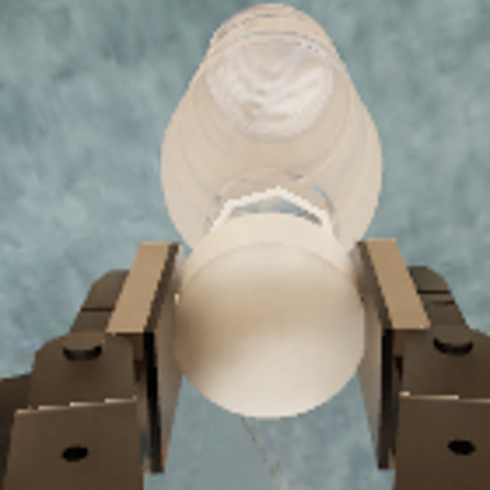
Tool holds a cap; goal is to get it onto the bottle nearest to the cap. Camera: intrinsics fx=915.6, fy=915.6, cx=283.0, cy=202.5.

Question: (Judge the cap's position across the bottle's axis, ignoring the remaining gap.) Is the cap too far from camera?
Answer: Yes
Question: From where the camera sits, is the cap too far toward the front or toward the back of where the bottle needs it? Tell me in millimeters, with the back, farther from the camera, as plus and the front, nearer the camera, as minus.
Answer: +3.7 mm
